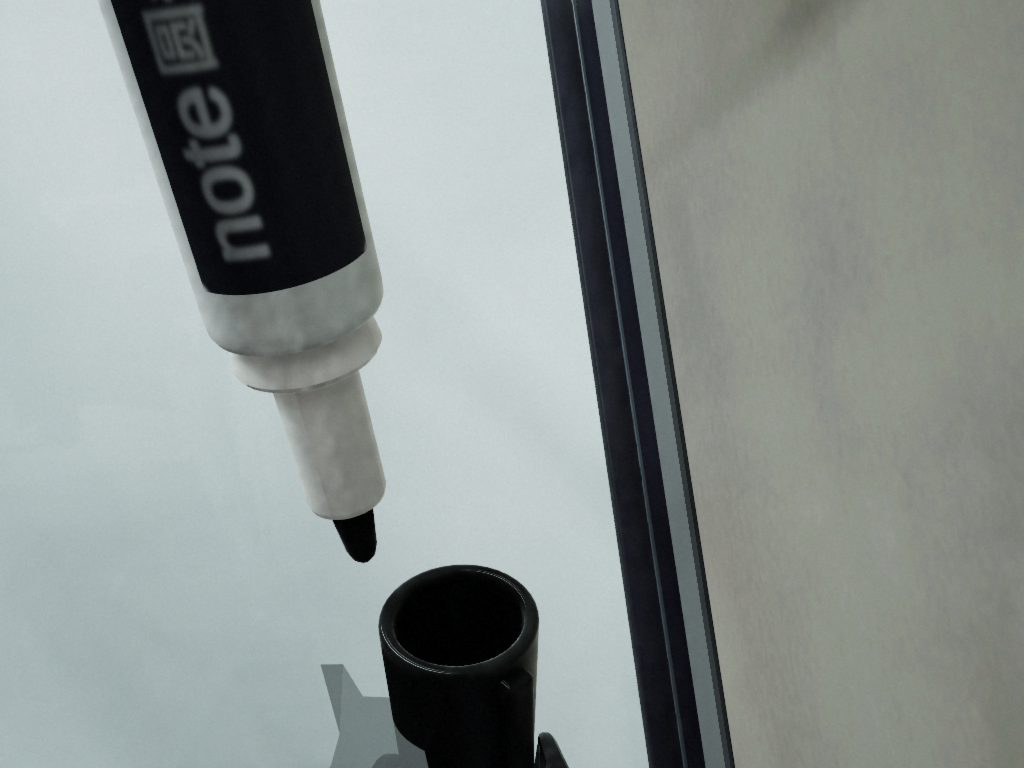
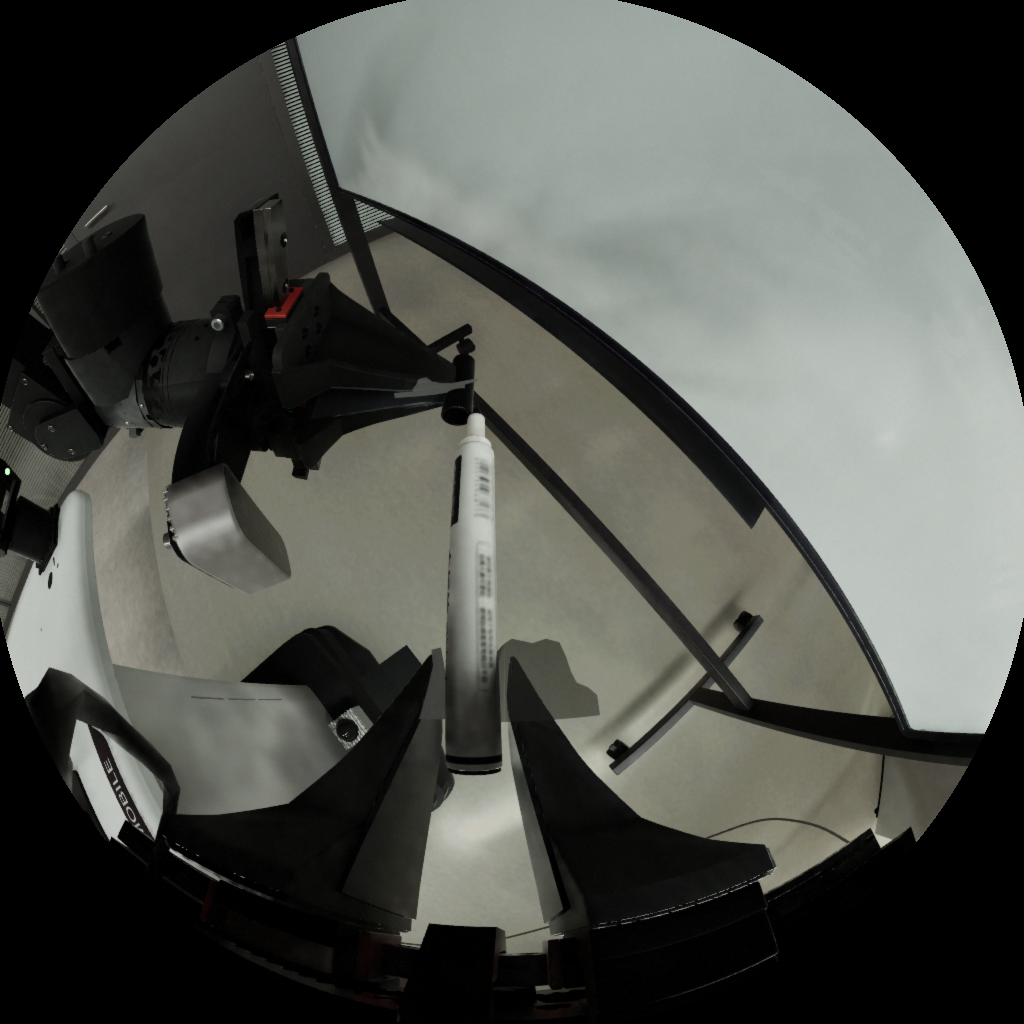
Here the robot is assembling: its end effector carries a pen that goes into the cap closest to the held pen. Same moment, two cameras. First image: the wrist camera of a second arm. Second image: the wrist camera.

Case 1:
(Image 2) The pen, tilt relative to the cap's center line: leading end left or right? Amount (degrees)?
left, 1 degree
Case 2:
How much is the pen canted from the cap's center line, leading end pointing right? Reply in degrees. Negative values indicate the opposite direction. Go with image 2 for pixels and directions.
-1
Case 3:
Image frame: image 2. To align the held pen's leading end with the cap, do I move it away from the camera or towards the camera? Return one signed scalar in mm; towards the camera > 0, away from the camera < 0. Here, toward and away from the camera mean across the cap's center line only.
-8.4
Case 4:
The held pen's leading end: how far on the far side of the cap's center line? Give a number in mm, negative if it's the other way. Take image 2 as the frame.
-8.4
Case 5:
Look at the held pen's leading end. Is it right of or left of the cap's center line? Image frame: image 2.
right
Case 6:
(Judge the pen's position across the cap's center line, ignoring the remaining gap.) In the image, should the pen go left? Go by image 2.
Yes
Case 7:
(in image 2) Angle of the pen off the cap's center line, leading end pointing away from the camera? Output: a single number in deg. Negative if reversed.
8
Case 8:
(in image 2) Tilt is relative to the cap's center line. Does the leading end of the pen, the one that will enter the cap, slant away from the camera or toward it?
away
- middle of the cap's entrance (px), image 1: (458, 615)
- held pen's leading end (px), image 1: (365, 559)
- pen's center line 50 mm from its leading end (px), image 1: (218, 25)
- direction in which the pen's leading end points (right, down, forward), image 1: [0.15, 0.85, 0.50]
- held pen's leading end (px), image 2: (476, 406)
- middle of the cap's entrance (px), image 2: (456, 416)
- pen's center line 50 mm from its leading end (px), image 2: (473, 505)
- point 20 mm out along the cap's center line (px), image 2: (452, 453)
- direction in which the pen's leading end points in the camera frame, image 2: [-0.04, -0.86, 0.51]
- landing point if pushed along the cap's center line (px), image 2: (476, 406)
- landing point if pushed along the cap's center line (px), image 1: (365, 560)
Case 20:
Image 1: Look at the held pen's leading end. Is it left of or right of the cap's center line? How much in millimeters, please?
left, 8.1 mm
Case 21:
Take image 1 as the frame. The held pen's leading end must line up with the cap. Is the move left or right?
right
